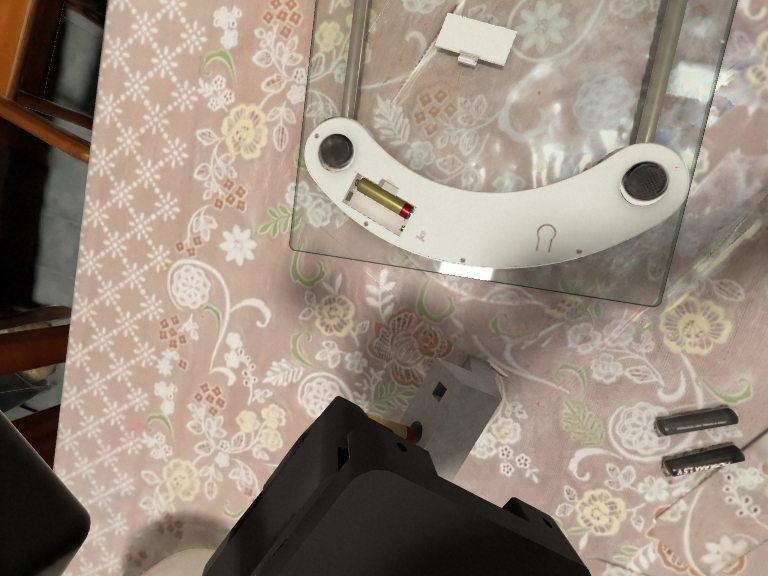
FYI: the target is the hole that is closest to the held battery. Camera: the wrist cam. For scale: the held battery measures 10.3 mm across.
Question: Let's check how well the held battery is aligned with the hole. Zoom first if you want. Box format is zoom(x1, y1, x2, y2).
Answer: zoom(350, 400, 450, 500)
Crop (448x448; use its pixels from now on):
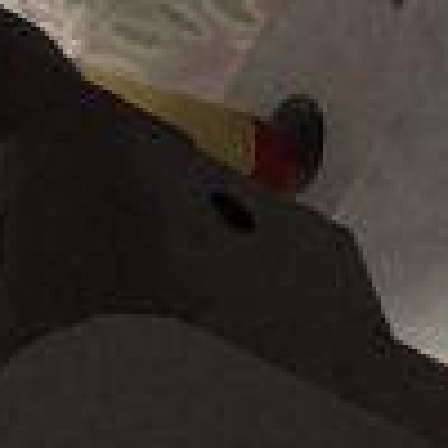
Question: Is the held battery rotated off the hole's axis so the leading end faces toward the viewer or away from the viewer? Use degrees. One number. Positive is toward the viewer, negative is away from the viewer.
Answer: -8
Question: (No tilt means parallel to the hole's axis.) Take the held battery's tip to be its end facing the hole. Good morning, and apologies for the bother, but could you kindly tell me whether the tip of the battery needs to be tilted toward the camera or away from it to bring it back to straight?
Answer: Toward
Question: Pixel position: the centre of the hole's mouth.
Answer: (292, 145)
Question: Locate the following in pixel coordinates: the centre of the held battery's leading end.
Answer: (270, 165)
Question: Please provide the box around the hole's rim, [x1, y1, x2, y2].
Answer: [261, 93, 325, 198]
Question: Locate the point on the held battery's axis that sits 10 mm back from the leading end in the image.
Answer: (213, 149)
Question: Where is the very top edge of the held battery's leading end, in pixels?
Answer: (279, 126)
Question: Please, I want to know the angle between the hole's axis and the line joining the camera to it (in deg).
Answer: 53°
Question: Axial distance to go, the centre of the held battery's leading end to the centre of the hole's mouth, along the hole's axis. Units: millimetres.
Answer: 2.7 mm
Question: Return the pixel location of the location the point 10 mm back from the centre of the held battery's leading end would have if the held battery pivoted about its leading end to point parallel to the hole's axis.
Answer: (206, 147)
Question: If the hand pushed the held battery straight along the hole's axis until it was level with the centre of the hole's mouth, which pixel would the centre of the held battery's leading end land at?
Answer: (287, 170)
